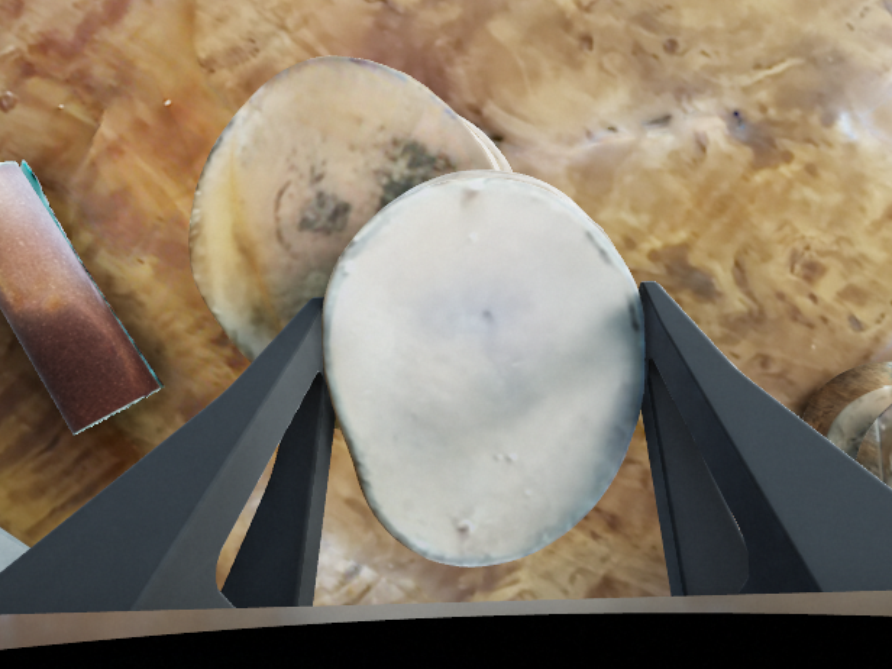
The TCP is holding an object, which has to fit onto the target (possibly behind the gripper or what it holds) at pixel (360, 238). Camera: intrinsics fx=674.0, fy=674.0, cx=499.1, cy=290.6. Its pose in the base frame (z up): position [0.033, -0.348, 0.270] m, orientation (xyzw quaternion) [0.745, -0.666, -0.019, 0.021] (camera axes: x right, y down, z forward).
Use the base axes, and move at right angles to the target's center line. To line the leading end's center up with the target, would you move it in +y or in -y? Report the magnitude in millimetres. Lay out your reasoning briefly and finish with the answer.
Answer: Move right ≈ -26.0 mm, along [0.11, -0.99, 0.00]
Move down in the image ≈ -23.5 mm, along [-0.99, -0.11, 0.00]
y: -26.0 × -0.99 + -23.5 × -0.11 = 28.3 mm
Answer: 28.3 mm +y
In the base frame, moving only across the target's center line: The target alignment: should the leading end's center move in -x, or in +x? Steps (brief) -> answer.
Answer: Move right ≈ -26.0 mm, along [0.11, -0.99, 0.00]
Move down in the image ≈ -23.5 mm, along [-0.99, -0.11, 0.00]
x: -26.0 × 0.11 + -23.5 × -0.99 = 20.4 mm
Answer: +x
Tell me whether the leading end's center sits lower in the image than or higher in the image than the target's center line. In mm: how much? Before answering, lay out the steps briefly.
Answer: Leading end at [477, 346], target at [360, 238]
Gap along the axis ≈ 4.3 mm
Pushed straight on, it lands at [477, 343]
Its miss has a component of 105.1 px down in the image
Scale that way ≈ 4.47 px/mm
Offset = 105.1 / 4.47 = 23.5 mm
Answer: 23.5 mm lower
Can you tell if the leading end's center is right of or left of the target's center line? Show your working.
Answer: Leading end at [477, 346], target at [360, 238]
Gap along the axis ≈ 4.3 mm
Pushed straight on, it lands at [477, 343]
Its miss has a component of 116.5 px right
Scale that way ≈ 4.47 px/mm
Offset = 116.5 / 4.47 = 26.1 mm
Answer: right
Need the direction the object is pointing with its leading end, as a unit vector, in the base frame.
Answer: [0.07, 0.00, -1.00]
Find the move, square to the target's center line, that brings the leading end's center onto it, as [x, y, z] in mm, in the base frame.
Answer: [20.5, 28.5, 0.0]
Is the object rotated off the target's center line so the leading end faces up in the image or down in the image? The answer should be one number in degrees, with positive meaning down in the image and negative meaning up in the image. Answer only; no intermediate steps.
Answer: -4
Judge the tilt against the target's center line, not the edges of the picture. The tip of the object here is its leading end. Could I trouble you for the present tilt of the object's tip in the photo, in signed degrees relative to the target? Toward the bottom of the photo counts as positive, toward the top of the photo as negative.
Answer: -4°
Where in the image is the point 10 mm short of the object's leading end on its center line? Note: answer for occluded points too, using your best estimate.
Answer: [475, 356]
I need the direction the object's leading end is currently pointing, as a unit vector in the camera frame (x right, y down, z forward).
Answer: [0.01, -0.12, 0.99]
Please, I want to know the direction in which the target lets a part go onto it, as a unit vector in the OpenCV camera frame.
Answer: [0.00, -0.06, 1.00]
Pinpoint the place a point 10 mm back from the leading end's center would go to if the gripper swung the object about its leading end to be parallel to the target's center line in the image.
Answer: [475, 353]
